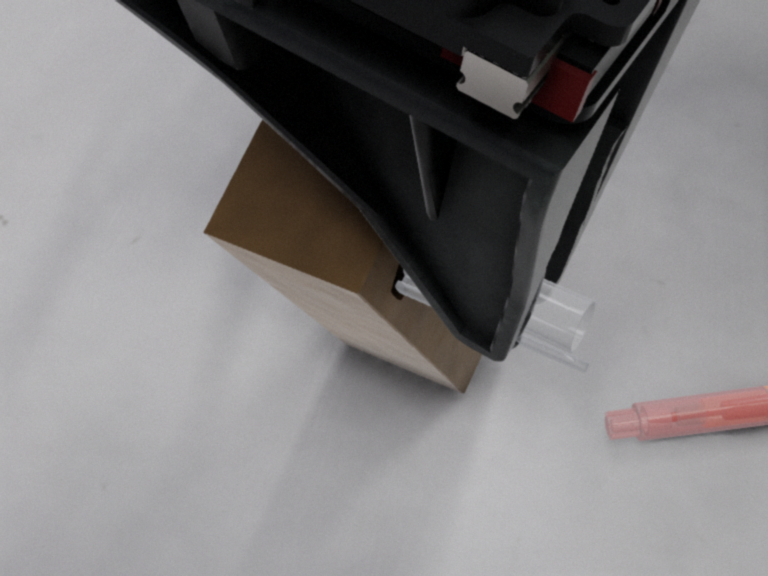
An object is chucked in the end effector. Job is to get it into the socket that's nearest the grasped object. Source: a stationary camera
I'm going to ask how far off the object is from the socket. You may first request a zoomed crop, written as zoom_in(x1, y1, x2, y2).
zoom_in(340, 130, 720, 510)
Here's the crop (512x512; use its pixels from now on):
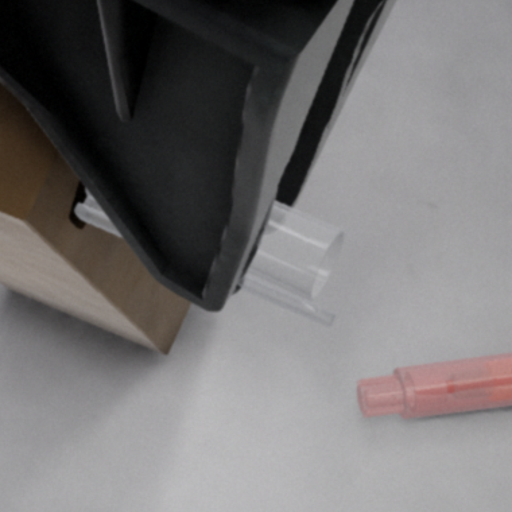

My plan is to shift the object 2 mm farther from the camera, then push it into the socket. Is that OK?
Not yet. Swing the object's back end 3.6° up in the image and 3.3° closer to the camera, pivoting on its leading end. Then make that move, and guide it straight in.
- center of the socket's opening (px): (98, 175)
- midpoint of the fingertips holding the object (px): (167, 221)
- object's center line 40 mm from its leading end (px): (325, 276)

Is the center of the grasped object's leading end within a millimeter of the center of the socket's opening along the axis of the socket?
yes
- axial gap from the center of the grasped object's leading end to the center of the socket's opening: 1 mm
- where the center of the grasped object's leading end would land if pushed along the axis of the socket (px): (94, 172)
